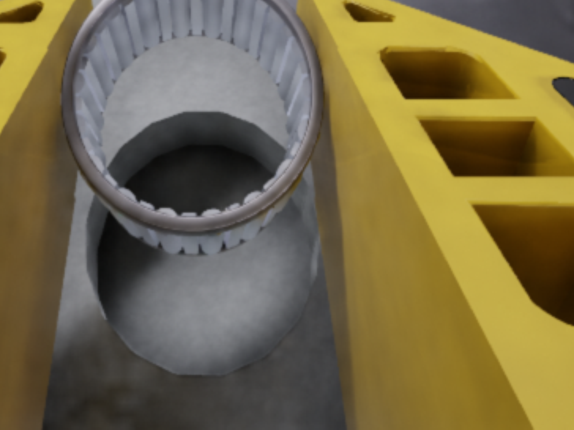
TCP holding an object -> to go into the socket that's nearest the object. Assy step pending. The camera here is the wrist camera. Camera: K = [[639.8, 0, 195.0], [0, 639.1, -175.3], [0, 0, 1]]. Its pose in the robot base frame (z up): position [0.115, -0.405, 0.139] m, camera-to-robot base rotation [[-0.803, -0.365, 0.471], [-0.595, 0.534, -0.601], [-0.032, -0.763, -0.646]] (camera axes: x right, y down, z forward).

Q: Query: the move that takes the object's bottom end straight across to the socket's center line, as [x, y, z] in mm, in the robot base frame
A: [-4.9, 5.7, 0.0]

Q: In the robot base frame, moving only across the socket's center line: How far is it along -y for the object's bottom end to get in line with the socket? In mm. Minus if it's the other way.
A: -5.7

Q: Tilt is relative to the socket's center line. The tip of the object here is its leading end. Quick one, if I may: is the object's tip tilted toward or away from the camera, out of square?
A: Away

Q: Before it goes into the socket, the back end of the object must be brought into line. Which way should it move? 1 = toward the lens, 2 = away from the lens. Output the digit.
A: 2

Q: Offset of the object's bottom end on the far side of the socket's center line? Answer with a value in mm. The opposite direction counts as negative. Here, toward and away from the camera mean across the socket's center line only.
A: 7.5

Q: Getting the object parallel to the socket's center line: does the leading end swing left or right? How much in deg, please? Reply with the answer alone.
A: 0°

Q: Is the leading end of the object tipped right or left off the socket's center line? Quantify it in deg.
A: 0°

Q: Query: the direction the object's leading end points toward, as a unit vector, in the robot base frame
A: [0.11, -0.13, -0.99]
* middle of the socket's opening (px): (201,225)
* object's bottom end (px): (194,129)
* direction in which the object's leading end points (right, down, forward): [0.02, 0.64, 0.77]
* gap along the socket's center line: 16.2 mm
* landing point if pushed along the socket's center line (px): (198,174)
